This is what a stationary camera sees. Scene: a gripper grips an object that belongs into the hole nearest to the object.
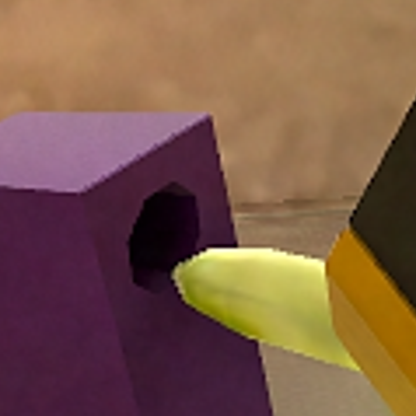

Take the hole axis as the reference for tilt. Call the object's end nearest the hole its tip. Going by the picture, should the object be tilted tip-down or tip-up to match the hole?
tip-down

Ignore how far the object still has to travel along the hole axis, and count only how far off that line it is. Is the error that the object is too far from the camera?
Yes

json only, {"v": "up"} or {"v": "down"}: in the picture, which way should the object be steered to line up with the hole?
{"v": "up"}

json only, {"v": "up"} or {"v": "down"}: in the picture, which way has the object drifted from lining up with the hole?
{"v": "down"}

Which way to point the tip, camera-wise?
Away from the camera.

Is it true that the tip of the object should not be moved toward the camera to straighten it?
Yes

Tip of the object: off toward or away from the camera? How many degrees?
Toward, 4°
